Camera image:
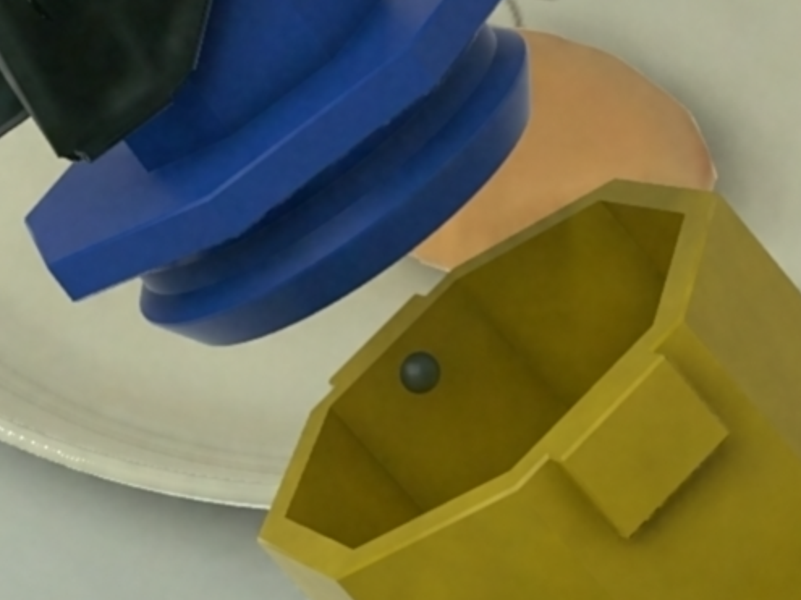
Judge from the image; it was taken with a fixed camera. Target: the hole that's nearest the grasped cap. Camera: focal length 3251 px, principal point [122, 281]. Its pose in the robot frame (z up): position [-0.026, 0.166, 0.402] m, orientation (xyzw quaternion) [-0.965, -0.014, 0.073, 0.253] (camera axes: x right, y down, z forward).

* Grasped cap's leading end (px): [359, 215]
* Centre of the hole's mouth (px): [479, 369]
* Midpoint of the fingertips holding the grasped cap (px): [171, 61]
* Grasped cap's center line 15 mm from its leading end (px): [256, 74]
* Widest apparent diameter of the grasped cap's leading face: 431 px
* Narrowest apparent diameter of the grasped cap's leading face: 120 px
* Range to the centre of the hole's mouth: 27.9 cm
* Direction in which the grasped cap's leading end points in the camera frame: [0.59, 0.77, 0.25]
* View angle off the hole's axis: 69 deg

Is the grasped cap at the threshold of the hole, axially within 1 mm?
No
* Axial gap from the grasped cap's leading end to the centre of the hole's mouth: 17.6 mm
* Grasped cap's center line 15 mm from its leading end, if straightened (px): [245, 83]
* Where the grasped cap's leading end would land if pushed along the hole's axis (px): [489, 364]

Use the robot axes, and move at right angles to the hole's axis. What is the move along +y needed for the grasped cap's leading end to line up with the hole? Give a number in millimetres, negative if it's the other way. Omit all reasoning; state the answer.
-0.1

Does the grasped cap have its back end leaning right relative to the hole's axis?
Yes

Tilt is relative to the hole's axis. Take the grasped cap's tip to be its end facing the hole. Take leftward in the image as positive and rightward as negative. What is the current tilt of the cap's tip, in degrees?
4°

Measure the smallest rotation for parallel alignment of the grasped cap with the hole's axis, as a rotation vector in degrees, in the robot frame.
[2, -2, 3]

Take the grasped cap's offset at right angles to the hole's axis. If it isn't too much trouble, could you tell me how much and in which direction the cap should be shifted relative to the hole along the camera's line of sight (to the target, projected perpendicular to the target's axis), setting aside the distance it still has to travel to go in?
0.7 mm away from the camera

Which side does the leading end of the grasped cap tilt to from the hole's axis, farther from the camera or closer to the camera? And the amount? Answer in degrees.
1 deg closer
